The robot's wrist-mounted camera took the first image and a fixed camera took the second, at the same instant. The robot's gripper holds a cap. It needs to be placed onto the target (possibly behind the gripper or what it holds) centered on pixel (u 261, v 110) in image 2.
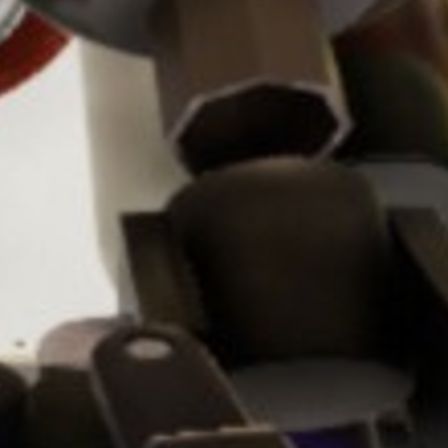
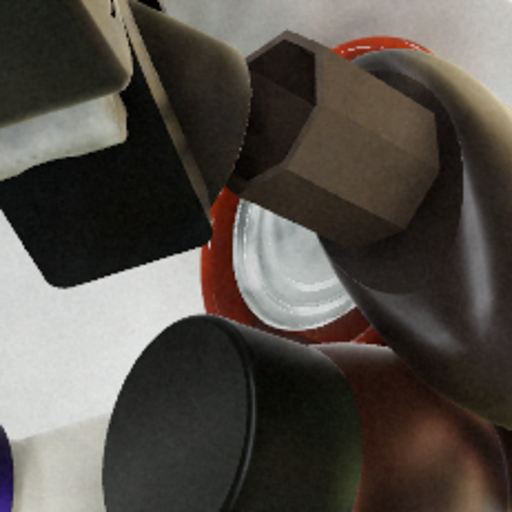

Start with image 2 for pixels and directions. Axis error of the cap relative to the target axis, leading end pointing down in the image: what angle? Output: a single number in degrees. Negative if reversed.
-4
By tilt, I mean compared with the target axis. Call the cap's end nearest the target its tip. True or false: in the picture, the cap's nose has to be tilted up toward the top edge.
False
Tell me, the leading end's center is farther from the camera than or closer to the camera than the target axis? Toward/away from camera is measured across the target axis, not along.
Farther
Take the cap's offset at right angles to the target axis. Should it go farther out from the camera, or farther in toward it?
Farther in toward the camera, 3.3 mm.
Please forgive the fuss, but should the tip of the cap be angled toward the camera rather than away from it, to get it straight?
No
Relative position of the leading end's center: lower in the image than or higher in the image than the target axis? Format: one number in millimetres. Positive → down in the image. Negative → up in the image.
+9.0
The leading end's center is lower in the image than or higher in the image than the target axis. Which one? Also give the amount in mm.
Lower, 9.0 mm
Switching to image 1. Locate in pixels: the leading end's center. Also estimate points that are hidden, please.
(268, 210)
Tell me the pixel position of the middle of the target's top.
(257, 134)
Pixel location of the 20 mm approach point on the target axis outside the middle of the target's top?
(284, 263)
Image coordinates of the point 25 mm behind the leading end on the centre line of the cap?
(294, 387)
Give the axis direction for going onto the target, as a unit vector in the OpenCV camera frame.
[-0.03, -0.76, 0.65]
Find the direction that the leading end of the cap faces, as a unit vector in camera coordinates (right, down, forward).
[-0.01, -0.82, 0.58]
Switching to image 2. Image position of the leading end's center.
(188, 144)
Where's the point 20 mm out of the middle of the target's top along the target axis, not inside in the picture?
(146, 48)
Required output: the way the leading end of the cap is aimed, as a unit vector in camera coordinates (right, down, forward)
[0.84, 0.33, 0.44]
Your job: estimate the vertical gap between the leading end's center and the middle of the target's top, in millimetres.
6.1 mm
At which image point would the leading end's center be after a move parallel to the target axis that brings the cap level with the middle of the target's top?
(221, 161)
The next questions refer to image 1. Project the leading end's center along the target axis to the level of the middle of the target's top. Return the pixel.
(261, 173)
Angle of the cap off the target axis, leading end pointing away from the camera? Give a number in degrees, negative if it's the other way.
-5
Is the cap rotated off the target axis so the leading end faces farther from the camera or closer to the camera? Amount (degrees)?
Closer, 5°
